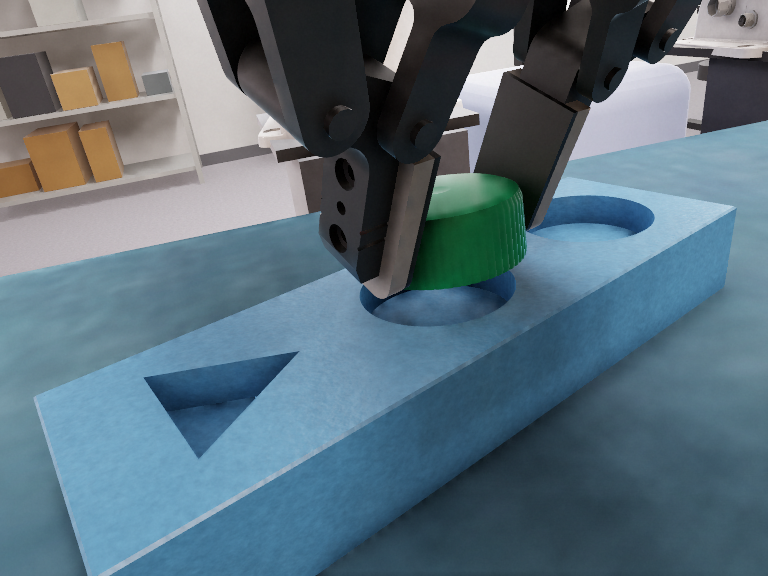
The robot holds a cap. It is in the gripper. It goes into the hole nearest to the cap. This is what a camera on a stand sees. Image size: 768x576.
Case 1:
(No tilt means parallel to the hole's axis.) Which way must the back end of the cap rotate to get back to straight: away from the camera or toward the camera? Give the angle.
Toward the camera, 3°
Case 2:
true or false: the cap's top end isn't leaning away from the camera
false
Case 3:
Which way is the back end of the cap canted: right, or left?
It's canted left.
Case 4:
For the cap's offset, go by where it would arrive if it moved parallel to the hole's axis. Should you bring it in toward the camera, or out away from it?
Out away from it
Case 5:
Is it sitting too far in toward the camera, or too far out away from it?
Too far in toward the camera
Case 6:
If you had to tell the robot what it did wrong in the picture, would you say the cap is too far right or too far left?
I'd say it's too far right.
